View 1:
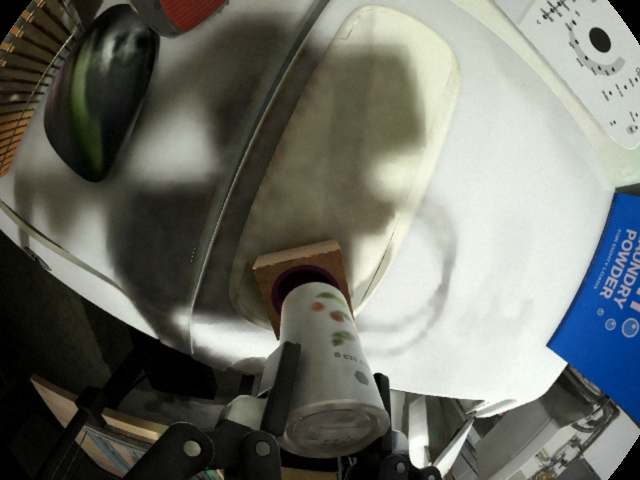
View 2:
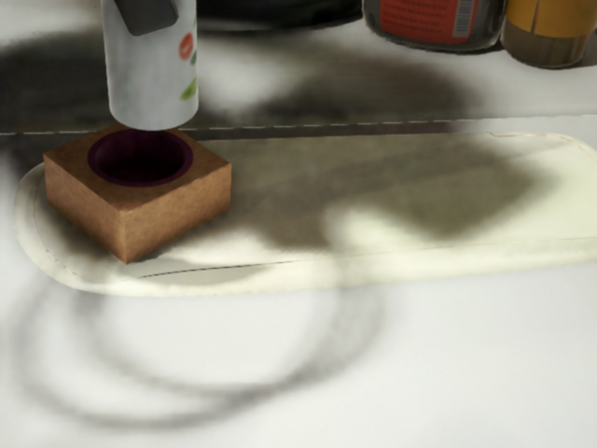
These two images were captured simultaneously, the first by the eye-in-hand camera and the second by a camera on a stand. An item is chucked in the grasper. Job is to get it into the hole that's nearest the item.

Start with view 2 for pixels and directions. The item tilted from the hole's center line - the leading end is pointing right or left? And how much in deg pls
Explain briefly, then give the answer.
Leading end at [154, 105]
30 mm back along its center line: [151, 50]
If it were straight, that would be at [153, 48]
The difference has a component of 2.1 px left
At about 2.23 px/mm, that's 2.1 / 2.23 = 0.9 mm
Its tail end leans asin(0.9 / 30) = 2° that way, so its leading end points right
Final answer: 2 degrees right

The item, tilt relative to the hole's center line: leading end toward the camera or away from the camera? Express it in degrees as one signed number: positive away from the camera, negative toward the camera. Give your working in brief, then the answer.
Leading end at [154, 105]
30 mm back along its center line: [151, 50]
If it were straight, that would be at [153, 48]
The difference has a component of 1.2 px toward the camera
At about 1.07 px/mm, that's 1.2 / 1.07 = 1.1 mm
Its tail end leans asin(1.1 / 30) = 2° that way, so its leading end points away from the camera
Final answer: 2

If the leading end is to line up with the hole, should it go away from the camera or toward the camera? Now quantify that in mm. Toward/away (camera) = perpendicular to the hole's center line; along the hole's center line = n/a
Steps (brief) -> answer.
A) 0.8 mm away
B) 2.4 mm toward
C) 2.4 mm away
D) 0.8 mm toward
View 2: leading end at [154, 105], hole at [140, 156]
View 1: leading end at [314, 311], hole at [305, 297]
Let g be the gap along the axis, d the offset away from view 2's camera, and s the offset to the right in view 2
s ≈ 6.9 mm
In view 2 it looks 23.8 mm out along the axis: 0.83 g + 0.56 d = 23.8
In view 1 it looks 5.2 mm across the axis (right is positive): -0.89 d + 0.45 s = 5.2
Solving: g = 30.3 mm, d = -2.4 mm
Final answer: C
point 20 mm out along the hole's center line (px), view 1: [306, 310]
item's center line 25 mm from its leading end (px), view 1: [318, 335]
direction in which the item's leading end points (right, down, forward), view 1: [-0.09, -0.29, 0.95]
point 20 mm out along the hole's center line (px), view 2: [139, 121]
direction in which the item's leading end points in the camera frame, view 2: [-0.04, 0.77, 0.64]
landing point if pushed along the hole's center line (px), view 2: [154, 159]
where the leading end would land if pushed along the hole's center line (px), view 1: [312, 290]

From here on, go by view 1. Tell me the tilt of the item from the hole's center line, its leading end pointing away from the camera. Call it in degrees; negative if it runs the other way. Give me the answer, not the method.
-3
